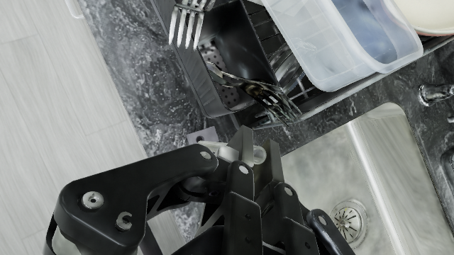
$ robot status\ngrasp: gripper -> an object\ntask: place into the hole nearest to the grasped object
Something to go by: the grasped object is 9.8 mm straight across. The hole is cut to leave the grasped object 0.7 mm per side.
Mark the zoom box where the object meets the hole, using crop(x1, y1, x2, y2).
crop(140, 100, 240, 200)
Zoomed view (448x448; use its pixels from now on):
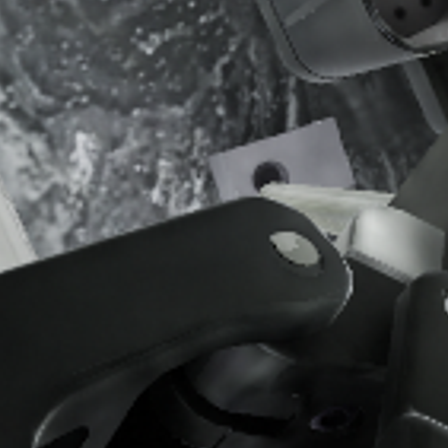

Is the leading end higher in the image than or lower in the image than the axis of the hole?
Lower
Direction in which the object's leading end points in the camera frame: [-0.24, 0.04, 0.97]
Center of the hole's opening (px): (270, 179)
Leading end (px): (274, 199)
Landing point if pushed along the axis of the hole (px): (267, 200)

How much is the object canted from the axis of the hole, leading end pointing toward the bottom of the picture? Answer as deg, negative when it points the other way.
-2.3

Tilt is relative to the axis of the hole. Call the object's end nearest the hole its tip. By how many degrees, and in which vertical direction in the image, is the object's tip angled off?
2.3° up
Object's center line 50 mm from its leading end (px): (303, 205)
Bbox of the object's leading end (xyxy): [257, 182, 291, 216]

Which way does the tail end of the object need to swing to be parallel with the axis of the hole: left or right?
Right

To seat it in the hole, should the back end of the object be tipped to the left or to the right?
right
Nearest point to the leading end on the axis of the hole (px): (278, 178)
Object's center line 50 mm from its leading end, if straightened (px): (312, 197)
